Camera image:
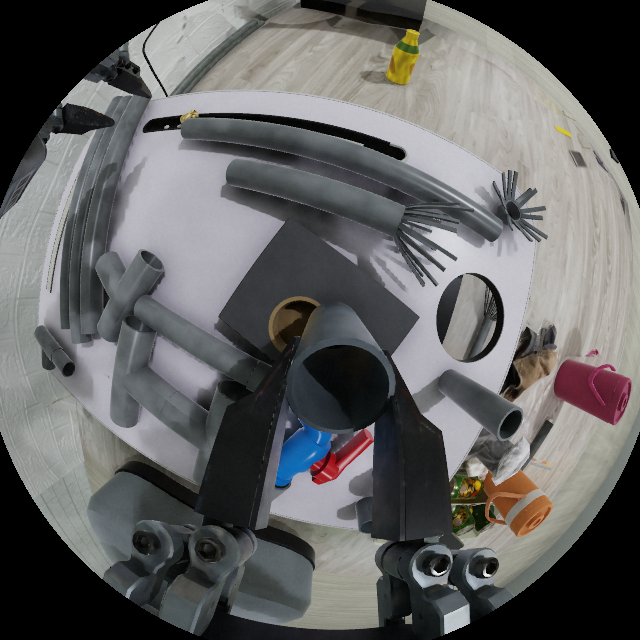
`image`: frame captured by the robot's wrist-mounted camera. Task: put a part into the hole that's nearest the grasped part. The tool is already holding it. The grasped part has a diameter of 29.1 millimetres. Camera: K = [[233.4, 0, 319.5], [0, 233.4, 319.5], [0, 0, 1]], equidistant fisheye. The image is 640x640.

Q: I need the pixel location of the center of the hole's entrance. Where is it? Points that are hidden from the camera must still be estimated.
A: (299, 328)
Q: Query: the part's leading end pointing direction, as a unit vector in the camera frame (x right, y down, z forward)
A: [0.03, -0.20, 0.98]
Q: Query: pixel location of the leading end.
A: (333, 327)
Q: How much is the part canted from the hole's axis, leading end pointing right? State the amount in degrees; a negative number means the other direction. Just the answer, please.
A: 1
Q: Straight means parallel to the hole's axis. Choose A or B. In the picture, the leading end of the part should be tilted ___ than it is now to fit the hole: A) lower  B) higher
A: A
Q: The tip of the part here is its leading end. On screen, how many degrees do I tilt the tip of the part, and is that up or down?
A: 6°, down
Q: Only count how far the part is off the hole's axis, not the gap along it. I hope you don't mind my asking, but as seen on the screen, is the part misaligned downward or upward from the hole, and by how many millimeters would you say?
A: Upward, 1.4 mm
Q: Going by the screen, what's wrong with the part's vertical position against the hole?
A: It's high
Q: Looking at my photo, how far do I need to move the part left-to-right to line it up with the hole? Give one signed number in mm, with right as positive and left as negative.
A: -19.8 mm
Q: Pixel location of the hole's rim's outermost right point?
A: (327, 328)
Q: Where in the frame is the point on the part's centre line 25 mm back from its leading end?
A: (335, 339)
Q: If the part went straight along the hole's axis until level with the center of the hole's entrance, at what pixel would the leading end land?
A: (333, 325)
